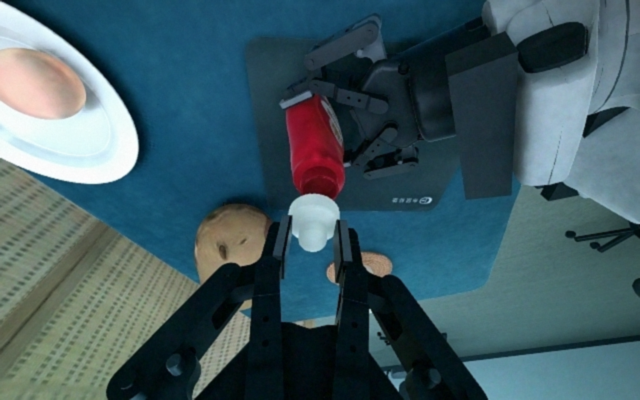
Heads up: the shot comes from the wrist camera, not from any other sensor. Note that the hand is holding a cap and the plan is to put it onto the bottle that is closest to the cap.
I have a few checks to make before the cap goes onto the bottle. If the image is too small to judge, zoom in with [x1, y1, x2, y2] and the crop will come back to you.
[260, 130, 390, 260]
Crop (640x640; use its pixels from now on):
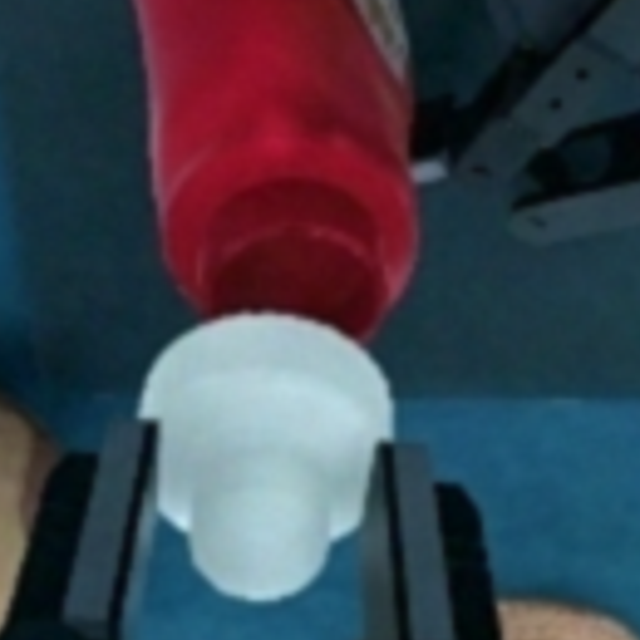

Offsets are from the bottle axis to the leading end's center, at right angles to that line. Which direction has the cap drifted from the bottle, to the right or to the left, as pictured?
It has drifted to the left.

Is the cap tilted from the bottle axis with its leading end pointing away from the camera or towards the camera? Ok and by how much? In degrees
4 degrees away

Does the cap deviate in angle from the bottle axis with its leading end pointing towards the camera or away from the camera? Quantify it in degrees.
4 degrees away

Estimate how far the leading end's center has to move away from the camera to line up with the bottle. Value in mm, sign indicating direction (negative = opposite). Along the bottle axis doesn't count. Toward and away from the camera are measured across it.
-12.2

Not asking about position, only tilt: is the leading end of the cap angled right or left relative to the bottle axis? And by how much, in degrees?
3 degrees right

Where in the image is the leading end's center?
(267, 410)

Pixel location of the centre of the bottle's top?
(294, 301)

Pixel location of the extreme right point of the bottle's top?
(390, 296)

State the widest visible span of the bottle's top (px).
193

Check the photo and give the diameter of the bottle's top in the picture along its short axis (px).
146

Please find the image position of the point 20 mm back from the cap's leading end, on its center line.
(261, 505)

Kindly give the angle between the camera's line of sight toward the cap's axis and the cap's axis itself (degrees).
42

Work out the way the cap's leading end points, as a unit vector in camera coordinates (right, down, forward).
[0.02, -0.63, 0.78]

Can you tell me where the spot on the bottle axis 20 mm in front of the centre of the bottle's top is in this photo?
(299, 391)

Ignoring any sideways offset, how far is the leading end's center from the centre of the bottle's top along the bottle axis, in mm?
11.8 mm

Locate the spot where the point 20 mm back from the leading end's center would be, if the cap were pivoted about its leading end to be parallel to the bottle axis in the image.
(270, 511)

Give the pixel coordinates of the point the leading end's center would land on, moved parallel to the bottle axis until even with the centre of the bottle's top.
(265, 358)
